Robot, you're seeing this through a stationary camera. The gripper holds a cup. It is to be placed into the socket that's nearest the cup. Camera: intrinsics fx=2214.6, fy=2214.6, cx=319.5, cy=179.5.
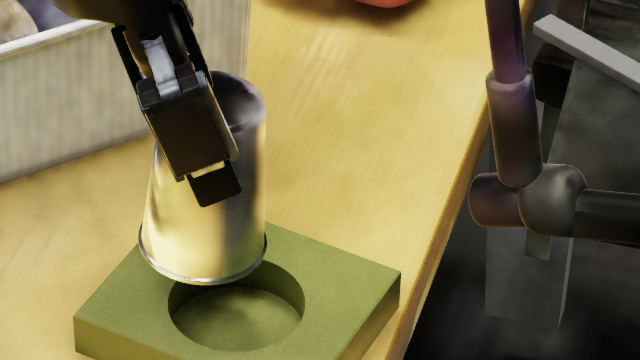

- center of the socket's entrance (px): [236, 302]
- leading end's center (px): [202, 241]
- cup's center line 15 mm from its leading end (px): [204, 219]
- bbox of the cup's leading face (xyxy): [138, 199, 266, 285]
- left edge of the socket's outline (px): [167, 303]
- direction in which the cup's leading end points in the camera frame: [-0.10, 0.76, 0.64]
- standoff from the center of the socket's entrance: 31.3 mm
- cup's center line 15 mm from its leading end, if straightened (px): [202, 219]
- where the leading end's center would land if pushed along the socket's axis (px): [203, 286]
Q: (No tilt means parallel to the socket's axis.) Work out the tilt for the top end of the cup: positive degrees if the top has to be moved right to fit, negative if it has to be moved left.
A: -4°
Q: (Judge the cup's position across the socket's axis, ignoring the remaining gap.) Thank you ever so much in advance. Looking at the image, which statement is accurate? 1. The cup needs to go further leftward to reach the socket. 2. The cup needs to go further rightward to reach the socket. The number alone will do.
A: 2
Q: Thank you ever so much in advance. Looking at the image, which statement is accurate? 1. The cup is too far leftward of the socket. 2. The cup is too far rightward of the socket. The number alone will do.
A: 1
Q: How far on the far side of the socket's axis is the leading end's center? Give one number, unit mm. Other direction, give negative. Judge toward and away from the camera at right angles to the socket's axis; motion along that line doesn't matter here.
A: 12.4
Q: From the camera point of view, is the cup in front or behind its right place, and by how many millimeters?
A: Behind, 12.4 mm
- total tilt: 4°
